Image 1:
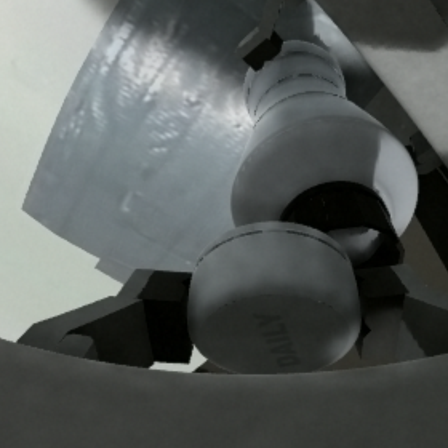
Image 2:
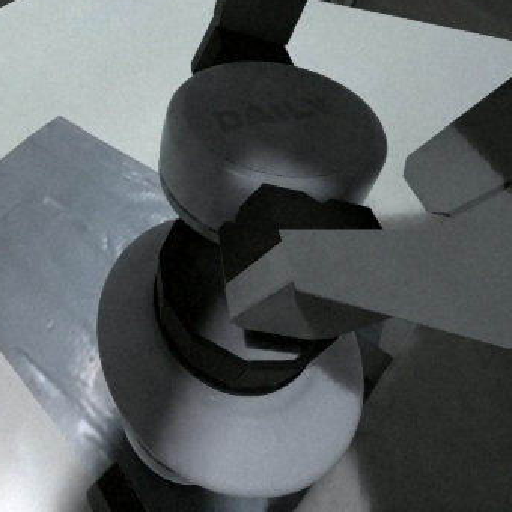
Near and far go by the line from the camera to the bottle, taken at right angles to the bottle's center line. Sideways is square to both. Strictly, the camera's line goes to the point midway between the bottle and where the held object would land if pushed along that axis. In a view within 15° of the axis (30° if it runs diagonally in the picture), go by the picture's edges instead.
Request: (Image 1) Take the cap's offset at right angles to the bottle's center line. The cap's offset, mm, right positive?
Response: -19 mm
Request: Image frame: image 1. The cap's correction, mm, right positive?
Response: 19 mm
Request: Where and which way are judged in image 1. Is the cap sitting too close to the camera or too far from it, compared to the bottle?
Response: Too close
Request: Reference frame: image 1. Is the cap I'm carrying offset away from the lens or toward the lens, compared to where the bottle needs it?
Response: It's offset toward the lens.
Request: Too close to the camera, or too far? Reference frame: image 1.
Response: Too close.
